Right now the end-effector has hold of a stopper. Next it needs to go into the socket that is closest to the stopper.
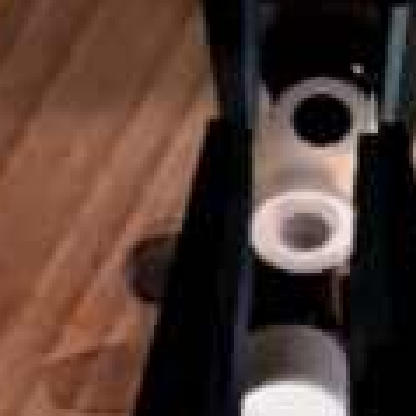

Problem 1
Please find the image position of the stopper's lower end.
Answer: [305, 180]
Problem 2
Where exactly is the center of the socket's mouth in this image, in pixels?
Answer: [321, 120]
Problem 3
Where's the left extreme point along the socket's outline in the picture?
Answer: [292, 120]
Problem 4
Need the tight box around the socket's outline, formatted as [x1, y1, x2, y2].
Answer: [292, 95, 350, 144]
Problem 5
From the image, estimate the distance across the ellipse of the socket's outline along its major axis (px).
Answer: 58
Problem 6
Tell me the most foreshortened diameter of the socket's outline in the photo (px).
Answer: 48
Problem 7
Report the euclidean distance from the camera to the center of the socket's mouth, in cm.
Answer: 17.4 cm
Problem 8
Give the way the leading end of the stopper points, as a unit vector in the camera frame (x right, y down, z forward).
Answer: [-0.03, -0.53, 0.85]
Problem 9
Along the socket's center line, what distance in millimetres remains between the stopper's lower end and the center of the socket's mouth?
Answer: 22.3 mm
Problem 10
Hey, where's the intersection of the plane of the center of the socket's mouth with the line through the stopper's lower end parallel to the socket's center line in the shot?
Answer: [305, 109]
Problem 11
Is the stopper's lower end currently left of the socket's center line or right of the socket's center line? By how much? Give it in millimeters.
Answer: 3.0 mm left
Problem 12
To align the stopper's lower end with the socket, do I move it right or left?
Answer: Right
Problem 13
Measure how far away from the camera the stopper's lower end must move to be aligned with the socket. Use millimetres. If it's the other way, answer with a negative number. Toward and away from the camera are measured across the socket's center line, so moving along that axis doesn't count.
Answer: +2.5
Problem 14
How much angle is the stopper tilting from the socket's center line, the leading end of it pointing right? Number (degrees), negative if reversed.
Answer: +1
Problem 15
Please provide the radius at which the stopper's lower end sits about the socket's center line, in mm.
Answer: 3.9
